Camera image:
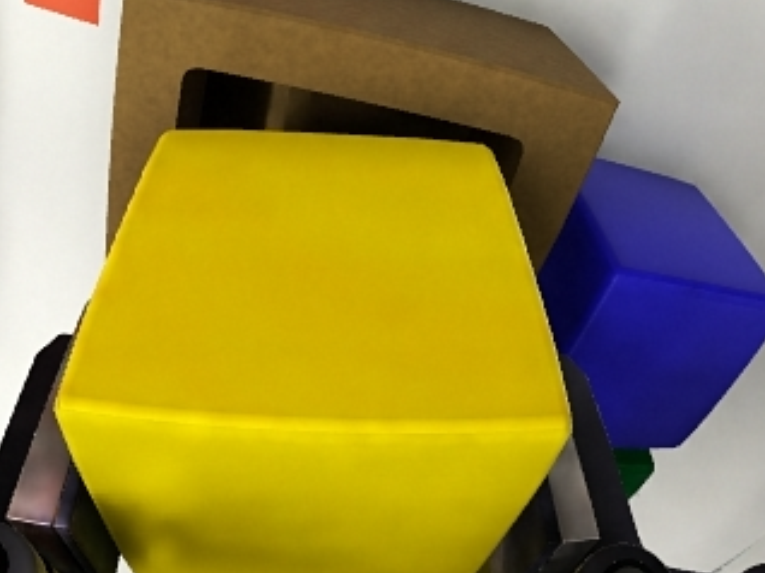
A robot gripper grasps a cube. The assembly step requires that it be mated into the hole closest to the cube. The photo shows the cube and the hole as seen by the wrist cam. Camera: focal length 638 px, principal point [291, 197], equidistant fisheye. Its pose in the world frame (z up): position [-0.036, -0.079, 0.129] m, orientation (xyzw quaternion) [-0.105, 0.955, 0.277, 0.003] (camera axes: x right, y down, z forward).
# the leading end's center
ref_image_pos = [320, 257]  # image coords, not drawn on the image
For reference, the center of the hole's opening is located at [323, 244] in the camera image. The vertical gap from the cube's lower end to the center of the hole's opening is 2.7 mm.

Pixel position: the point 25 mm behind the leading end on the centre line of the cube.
[318, 376]
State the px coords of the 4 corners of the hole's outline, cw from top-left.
[183, 63], [531, 141], [424, 374], [154, 324]
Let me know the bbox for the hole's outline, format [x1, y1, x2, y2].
[154, 63, 531, 374]
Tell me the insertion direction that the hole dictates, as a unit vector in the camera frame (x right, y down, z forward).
[0.06, -0.53, 0.85]
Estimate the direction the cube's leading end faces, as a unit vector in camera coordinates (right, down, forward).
[0.04, -0.60, 0.80]
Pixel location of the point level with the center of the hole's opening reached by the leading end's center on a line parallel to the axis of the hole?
[320, 247]
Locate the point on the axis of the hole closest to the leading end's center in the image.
[322, 254]
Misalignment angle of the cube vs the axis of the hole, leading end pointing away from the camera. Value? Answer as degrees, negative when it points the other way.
-5
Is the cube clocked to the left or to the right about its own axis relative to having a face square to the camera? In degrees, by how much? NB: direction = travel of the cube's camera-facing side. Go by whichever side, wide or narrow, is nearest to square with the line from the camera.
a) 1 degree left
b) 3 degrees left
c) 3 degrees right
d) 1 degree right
c
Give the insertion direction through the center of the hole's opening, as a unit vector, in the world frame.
[0.00, 0.00, -1.00]
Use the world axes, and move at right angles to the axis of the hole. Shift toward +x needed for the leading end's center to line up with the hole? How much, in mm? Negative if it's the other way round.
0
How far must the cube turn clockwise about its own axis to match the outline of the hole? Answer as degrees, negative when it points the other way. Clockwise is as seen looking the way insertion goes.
+10
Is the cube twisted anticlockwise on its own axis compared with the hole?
Yes
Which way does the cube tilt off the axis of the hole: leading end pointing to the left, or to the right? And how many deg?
1 degree left
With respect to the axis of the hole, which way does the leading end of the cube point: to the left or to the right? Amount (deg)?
1 degree left
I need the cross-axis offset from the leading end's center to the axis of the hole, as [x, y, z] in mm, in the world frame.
[-0.3, -0.7, 0.0]
